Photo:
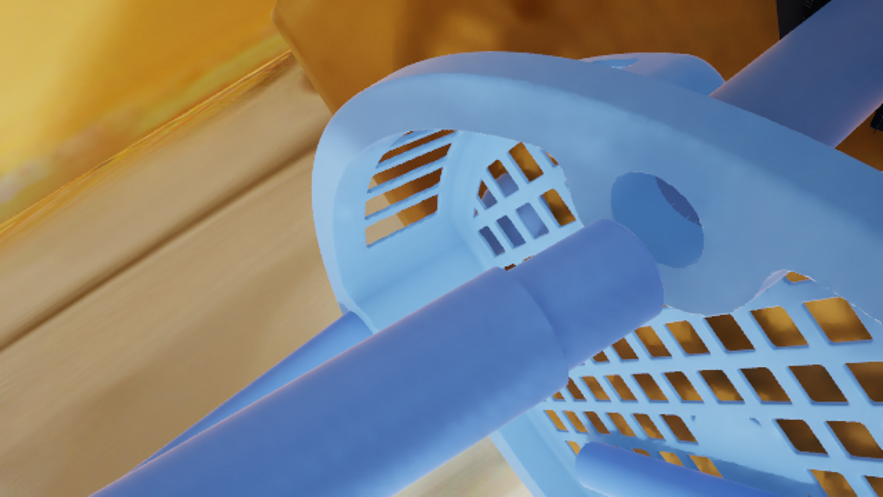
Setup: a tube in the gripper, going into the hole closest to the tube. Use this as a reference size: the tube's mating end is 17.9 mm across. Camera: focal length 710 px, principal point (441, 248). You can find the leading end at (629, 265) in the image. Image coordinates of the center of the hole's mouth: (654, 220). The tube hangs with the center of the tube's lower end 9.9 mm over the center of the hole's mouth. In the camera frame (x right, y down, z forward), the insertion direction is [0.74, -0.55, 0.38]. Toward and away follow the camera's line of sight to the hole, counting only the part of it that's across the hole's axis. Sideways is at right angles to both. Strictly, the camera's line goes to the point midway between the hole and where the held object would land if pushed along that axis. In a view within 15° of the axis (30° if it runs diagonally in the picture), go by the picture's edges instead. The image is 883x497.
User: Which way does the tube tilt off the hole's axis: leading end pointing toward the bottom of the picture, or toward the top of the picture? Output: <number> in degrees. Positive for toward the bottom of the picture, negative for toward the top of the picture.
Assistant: +9

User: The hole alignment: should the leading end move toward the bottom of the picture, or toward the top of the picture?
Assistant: Up

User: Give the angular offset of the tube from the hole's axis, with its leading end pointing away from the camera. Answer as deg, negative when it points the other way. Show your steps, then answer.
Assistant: If it were straight, the tube would be seen about 57° from end-on
It's seen about 64° from end-on
Its tail end leans 64 - 57 = 7° further from the camera, so its leading end points nearer to the camera
Answer: -7

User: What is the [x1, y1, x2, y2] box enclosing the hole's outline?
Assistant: [610, 172, 703, 267]

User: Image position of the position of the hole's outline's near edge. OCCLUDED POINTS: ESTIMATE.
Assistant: (682, 196)

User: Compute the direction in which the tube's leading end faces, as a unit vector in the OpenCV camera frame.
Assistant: [0.85, -0.47, 0.24]

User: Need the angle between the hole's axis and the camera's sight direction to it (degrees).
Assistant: 53

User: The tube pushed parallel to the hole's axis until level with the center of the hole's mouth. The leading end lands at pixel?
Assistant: (668, 232)
